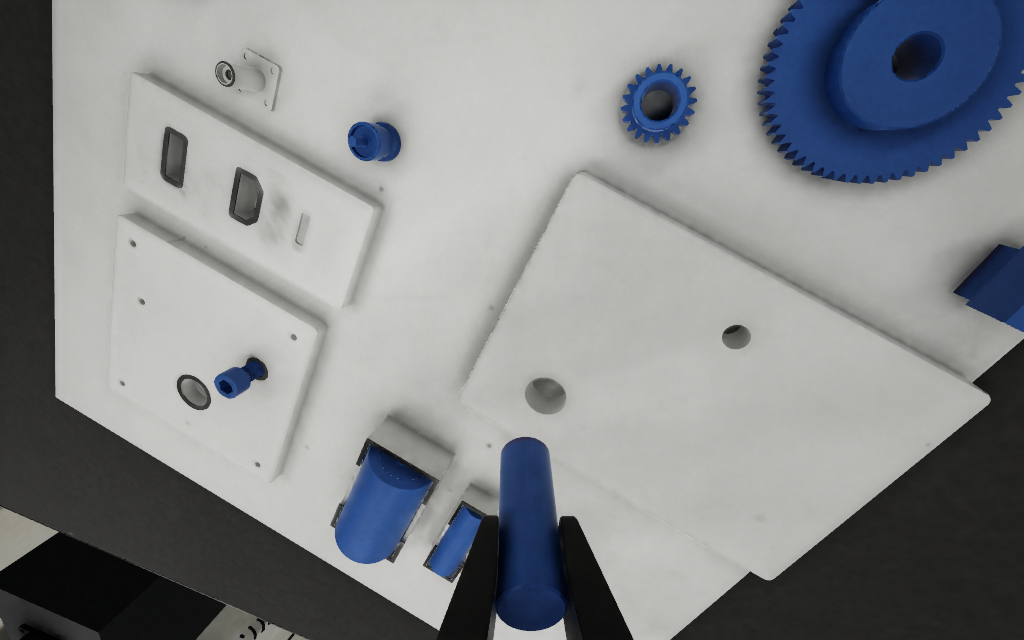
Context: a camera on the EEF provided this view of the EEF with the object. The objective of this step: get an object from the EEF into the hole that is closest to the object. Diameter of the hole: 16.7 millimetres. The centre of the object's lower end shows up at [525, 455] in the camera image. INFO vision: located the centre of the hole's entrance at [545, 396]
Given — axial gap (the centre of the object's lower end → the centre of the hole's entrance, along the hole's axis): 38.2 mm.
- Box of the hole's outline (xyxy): [524, 377, 566, 414]
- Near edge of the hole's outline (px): [551, 379]
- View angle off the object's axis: 41°
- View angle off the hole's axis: 32°
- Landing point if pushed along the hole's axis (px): [545, 396]
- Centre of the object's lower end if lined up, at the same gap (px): [524, 455]

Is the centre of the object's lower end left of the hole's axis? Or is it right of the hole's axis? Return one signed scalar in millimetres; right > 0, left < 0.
0

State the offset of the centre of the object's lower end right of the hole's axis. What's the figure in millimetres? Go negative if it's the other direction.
0
